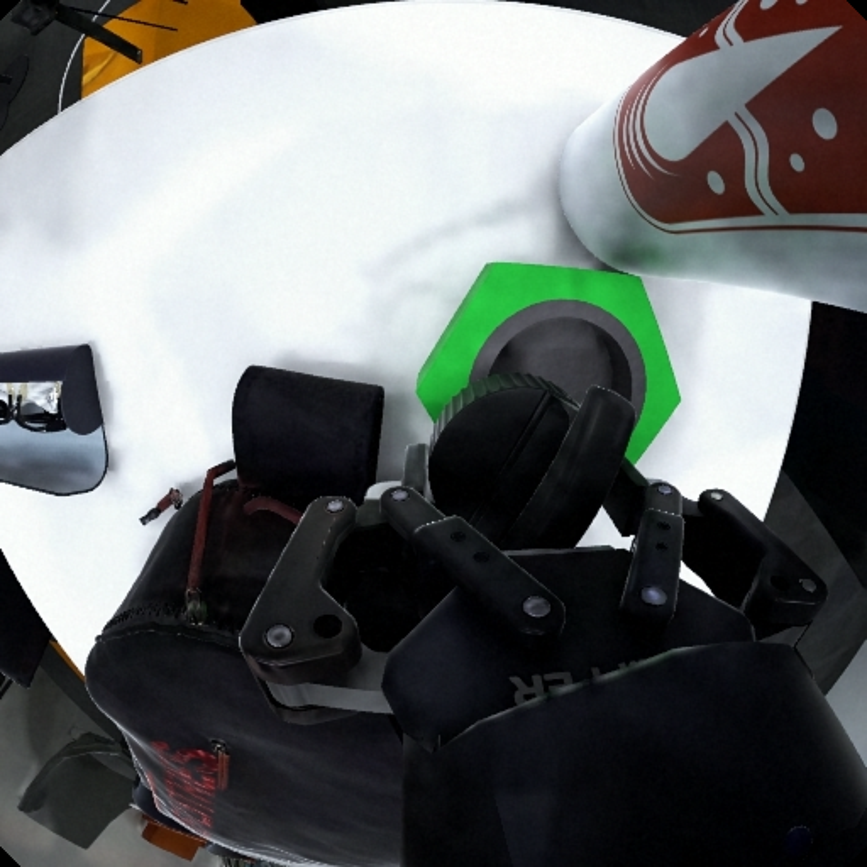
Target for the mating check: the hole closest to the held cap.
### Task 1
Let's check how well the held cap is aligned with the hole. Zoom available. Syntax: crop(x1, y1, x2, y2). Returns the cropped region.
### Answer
crop(220, 200, 610, 590)
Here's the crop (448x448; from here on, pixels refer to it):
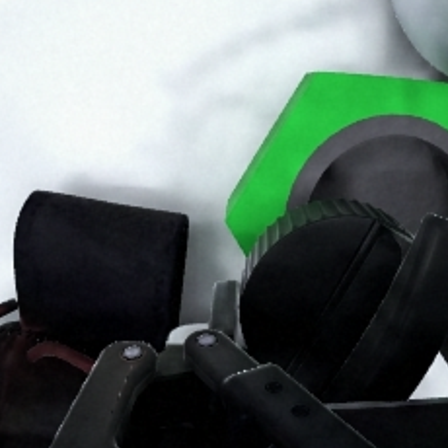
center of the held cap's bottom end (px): [332, 286]
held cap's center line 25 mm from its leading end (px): [345, 318]
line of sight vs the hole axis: 25 deg
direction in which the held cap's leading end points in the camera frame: [0.00, -0.39, 0.92]
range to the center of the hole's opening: 18.7 cm
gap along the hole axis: 10.4 mm
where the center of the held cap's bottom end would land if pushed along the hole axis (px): [327, 275]
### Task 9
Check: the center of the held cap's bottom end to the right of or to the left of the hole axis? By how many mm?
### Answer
left, 24.9 mm
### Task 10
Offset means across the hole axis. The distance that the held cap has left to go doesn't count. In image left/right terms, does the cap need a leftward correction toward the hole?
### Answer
No
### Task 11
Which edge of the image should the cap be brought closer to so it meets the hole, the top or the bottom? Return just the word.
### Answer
top
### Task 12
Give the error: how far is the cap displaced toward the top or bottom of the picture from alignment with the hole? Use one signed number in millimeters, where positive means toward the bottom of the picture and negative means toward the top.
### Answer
+20.8 mm
